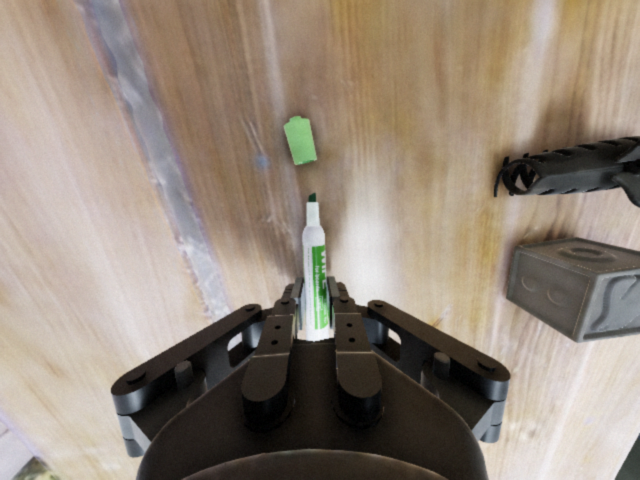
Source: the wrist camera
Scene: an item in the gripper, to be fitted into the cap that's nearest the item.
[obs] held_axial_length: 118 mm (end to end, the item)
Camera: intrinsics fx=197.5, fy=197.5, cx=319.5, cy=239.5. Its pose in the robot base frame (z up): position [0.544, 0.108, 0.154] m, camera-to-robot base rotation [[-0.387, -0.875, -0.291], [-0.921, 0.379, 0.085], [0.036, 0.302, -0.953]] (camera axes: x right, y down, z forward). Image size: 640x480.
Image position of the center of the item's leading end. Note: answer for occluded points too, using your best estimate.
(313, 192)
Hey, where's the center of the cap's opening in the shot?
(305, 161)
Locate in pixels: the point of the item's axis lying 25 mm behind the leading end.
(314, 228)
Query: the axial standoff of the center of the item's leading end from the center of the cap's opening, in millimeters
20.6
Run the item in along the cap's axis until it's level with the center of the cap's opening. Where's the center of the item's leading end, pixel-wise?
(305, 161)
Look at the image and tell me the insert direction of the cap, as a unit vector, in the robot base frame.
[0.99, -0.16, 0.00]
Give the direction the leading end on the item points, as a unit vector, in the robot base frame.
[0.93, -0.36, -0.11]
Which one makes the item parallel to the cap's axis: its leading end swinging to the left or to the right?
left
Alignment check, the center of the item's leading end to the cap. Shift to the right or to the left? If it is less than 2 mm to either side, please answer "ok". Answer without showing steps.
ok
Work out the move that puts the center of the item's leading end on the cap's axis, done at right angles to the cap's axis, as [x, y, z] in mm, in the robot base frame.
[0.0, -0.1, -5.3]
